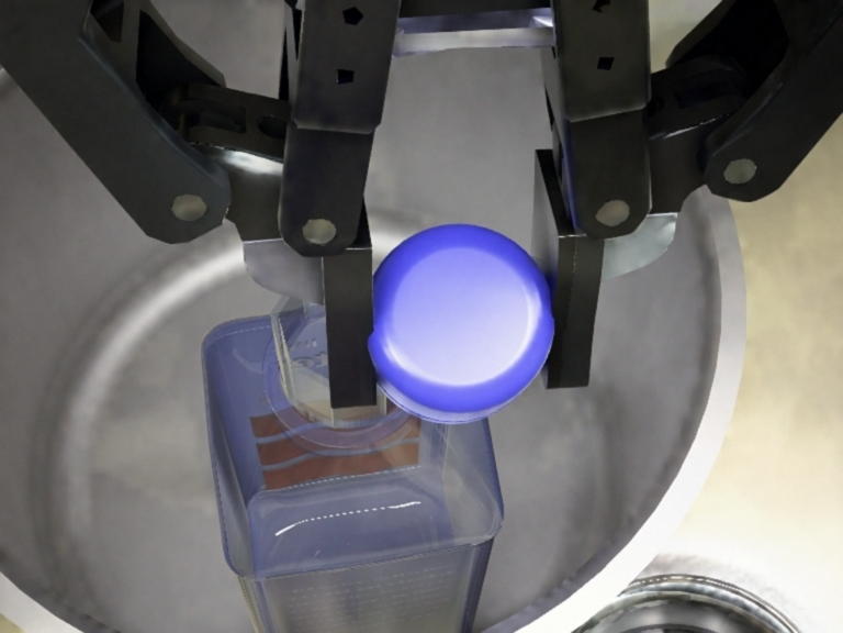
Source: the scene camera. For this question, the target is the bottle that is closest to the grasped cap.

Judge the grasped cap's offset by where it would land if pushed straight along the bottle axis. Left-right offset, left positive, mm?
-19 mm
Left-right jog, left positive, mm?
19 mm
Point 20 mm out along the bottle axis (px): [339, 271]
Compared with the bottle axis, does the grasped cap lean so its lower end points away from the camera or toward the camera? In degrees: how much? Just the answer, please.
17.2° away
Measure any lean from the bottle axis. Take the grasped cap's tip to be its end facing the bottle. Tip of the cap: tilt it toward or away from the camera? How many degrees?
Toward, 17.2°
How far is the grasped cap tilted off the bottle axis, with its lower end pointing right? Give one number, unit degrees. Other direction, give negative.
-1.4
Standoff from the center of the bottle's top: 8 mm
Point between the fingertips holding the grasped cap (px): [452, 362]
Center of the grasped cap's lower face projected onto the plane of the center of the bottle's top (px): [449, 351]
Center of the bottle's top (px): [342, 322]
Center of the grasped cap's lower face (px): [451, 333]
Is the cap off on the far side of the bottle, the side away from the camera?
No
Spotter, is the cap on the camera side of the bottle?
Yes
